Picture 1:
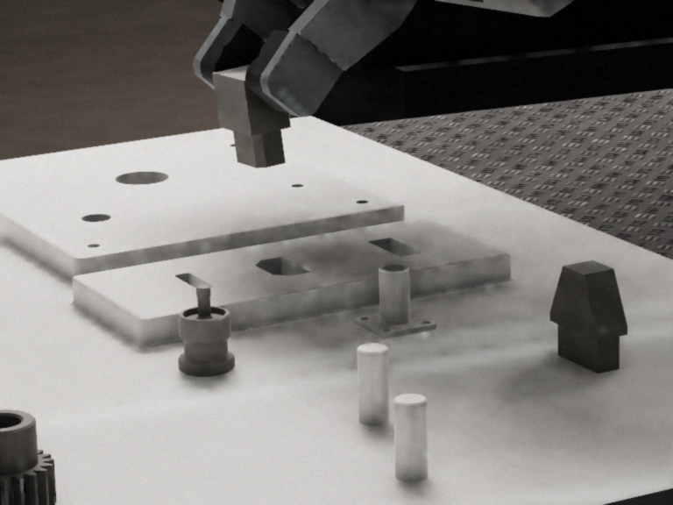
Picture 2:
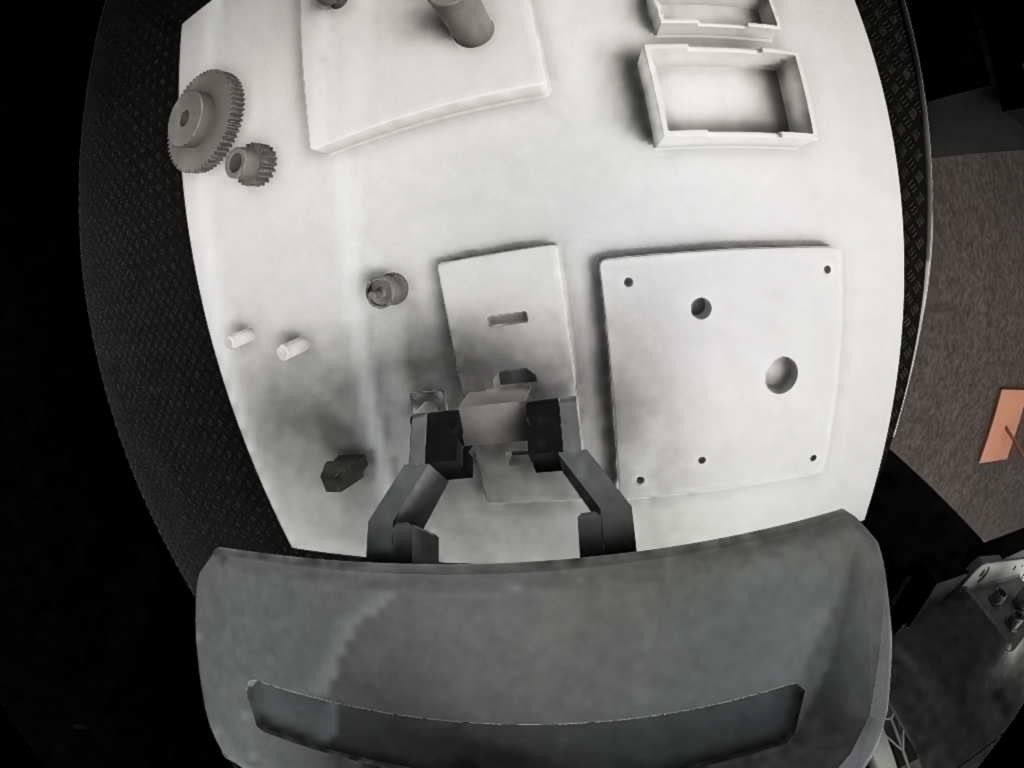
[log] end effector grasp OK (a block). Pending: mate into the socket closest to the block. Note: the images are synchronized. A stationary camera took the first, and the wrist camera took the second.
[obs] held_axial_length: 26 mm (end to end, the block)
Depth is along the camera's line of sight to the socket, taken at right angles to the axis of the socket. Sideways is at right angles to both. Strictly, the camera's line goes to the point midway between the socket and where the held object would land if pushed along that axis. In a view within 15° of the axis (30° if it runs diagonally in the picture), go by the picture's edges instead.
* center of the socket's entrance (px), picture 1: [280, 266]
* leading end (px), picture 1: [259, 162]
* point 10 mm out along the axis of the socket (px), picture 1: [279, 233]
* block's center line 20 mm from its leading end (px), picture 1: [250, 92]
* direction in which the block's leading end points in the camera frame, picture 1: [0.13, 0.96, 0.25]
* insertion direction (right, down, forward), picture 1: [0.03, 0.96, 0.27]
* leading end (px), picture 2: [505, 398]
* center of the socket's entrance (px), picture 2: [514, 381]
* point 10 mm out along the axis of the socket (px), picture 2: [511, 389]
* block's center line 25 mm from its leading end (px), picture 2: [495, 423]
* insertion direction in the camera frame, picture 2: [0.16, -0.34, 0.93]
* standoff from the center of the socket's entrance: 30.9 mm
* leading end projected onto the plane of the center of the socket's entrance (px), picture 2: [518, 371]
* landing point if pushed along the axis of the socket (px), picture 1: [263, 267]
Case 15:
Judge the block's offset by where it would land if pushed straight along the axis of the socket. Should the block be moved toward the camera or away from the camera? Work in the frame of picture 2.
away from the camera
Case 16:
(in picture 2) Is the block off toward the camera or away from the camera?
toward the camera
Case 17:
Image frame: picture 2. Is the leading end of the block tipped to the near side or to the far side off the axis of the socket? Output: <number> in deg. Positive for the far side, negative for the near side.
+6
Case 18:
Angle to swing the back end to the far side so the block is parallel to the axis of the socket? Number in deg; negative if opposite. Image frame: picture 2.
+6
